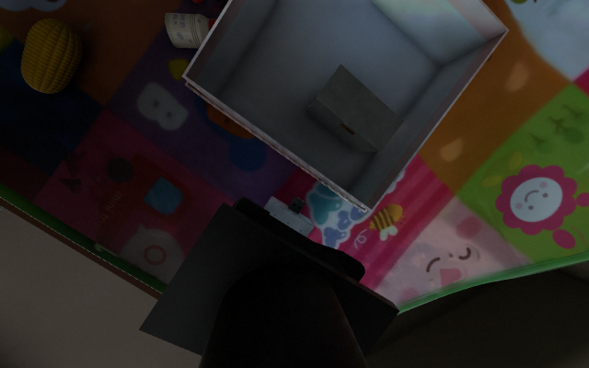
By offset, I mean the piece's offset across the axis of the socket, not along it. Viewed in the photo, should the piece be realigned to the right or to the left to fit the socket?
Left

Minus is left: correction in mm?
-3.5 mm
